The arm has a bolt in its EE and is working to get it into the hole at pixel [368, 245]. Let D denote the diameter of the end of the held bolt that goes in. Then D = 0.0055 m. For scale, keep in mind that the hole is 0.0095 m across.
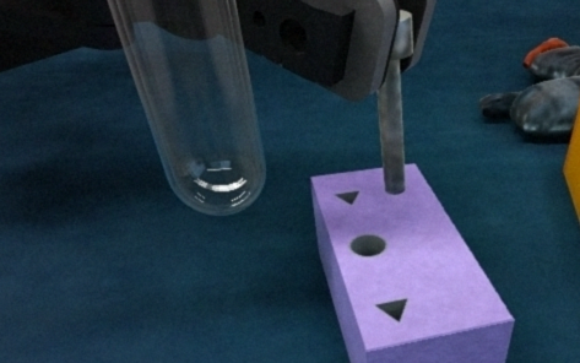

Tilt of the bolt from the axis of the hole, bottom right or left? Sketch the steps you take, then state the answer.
Bottom at (395, 190)
20 mm back along its center line: (390, 116)
If it were straight, that would be at (395, 117)
The difference has a component of 4.9 px left
At about 4.18 px/mm, that's 4.9 / 4.18 = 1.2 mm
Its top leans asin(1.2 / 20) = 3° that way, so its bottom points right
Answer: Right
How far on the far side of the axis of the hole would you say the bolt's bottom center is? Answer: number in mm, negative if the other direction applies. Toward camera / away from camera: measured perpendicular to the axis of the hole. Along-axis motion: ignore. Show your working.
Bottom at (395, 190), hole at (368, 245)
Gap along the axis ≈ 14.0 mm
Pushed straight in, it lands at (395, 233)
Its miss has a component of 11.8 px farther from the camera
Scale that way ≈ 2.14 px/mm
Offset = 11.8 / 2.14 = 5.5 mm
Answer: 5.5
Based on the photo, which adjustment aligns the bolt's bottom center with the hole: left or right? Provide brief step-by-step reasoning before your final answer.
Bottom at (395, 190), hole at (368, 245)
Gap along the axis ≈ 14.0 mm
Pushed straight in, it lands at (395, 233)
Its miss has a component of 27.1 px right
Scale that way ≈ 3.59 px/mm
Offset = 27.1 / 3.59 = 7.5 mm
Answer: Left
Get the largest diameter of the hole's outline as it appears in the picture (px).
35 px
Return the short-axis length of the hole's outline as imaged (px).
21 px
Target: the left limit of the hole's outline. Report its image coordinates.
(350, 245)
